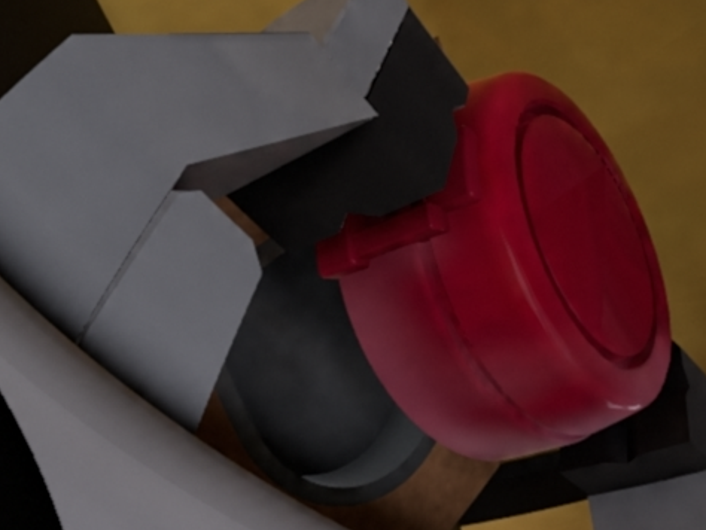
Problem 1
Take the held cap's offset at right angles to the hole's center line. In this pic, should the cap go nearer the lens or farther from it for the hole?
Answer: Farther

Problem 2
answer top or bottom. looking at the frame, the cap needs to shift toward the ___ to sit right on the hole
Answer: bottom

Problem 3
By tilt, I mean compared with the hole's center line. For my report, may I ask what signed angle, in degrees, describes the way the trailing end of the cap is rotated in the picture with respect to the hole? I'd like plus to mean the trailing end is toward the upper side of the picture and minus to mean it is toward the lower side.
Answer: +14.0°

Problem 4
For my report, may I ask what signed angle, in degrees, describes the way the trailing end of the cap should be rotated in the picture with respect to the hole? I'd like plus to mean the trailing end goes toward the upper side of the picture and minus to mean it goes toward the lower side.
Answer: -14.0°

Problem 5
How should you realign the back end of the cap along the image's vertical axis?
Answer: Tilt it down

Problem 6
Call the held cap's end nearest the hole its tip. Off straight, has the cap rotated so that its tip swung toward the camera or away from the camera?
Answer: Toward the camera
